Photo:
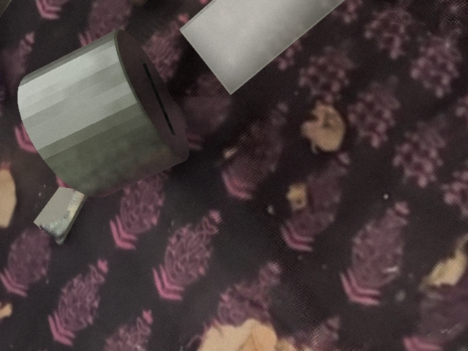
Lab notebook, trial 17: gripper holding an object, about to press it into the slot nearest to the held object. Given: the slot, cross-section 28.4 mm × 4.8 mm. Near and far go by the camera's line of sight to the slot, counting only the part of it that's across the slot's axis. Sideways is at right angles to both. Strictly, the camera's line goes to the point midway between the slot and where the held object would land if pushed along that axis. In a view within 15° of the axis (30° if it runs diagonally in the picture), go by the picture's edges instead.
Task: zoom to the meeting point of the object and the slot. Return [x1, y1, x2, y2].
[80, 0, 350, 270]
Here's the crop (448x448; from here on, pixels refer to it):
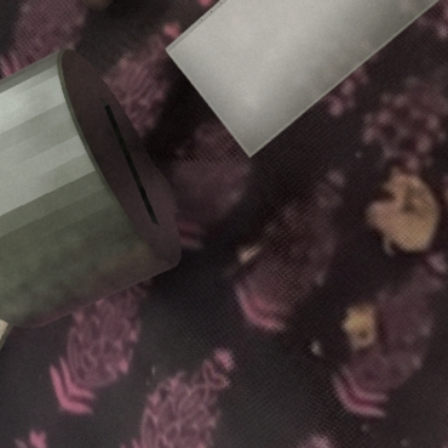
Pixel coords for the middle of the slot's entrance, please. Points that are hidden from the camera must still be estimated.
(130, 161)
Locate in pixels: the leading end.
(208, 105)
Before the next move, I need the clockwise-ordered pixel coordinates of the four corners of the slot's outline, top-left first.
(99, 95), (108, 104), (159, 225), (152, 222)
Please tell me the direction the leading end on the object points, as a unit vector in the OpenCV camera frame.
[-0.78, 0.62, 0.10]
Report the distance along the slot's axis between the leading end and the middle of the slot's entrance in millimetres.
20 mm
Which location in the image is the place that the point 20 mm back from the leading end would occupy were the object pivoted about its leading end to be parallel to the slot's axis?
(299, 62)
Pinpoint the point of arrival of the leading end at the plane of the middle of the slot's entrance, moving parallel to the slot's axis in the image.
(123, 146)
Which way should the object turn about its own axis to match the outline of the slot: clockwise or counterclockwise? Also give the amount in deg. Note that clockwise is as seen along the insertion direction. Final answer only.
clockwise, 12.9°
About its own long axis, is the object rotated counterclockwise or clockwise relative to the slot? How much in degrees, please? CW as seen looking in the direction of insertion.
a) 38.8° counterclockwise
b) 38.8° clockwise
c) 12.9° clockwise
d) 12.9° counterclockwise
d
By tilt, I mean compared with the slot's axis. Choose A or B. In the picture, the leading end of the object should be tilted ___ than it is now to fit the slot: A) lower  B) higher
B
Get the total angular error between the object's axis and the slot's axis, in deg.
15.0°
